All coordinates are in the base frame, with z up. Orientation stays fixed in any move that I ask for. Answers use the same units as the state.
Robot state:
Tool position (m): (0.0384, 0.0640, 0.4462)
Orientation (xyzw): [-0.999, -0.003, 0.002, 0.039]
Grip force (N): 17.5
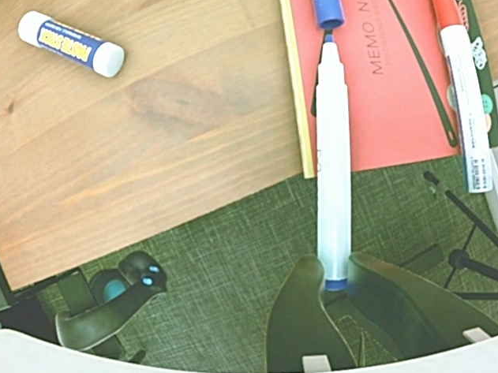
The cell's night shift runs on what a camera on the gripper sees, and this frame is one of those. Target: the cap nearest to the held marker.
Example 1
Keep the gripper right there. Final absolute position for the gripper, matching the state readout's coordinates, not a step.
(0.0384, 0.0640, 0.4462)
